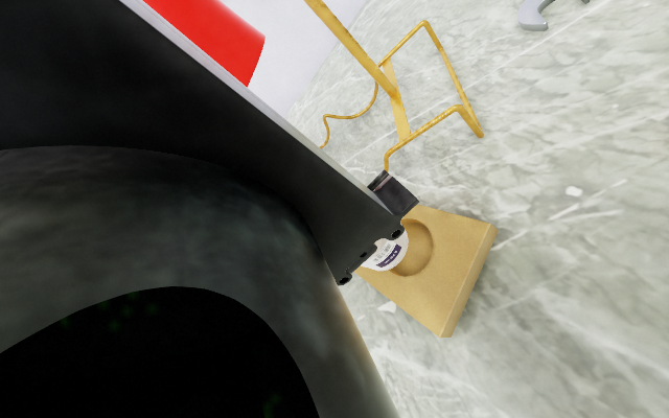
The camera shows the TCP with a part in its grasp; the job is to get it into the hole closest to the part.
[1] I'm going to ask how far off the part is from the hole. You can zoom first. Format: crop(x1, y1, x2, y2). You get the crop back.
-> crop(340, 180, 470, 310)
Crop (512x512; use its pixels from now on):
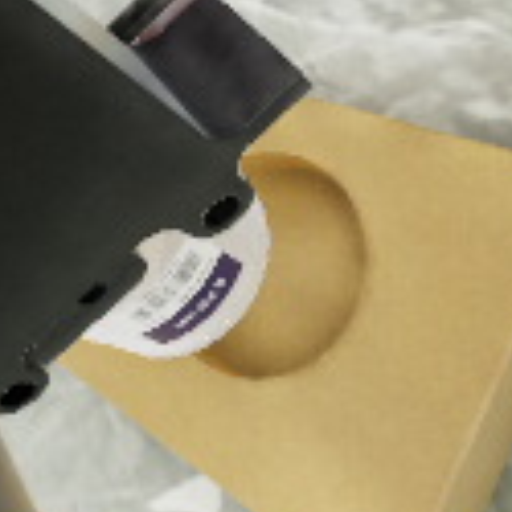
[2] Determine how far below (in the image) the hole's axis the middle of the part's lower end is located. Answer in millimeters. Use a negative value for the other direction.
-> +5.8
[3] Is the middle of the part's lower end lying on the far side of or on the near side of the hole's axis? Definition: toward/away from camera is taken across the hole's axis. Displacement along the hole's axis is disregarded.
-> Far side
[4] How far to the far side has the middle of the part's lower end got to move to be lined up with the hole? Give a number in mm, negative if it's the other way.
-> -13.1
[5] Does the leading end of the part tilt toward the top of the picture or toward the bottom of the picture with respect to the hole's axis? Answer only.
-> Down
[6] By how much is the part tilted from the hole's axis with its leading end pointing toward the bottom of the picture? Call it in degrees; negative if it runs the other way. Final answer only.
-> +8
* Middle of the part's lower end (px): [174, 256]
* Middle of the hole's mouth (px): [253, 261]
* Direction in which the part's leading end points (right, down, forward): [0.68, 0.45, 0.58]
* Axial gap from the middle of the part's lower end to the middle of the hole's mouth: 10.9 mm
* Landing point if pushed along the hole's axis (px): [200, 266]
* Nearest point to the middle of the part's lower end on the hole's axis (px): [227, 250]
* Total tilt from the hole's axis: 8°
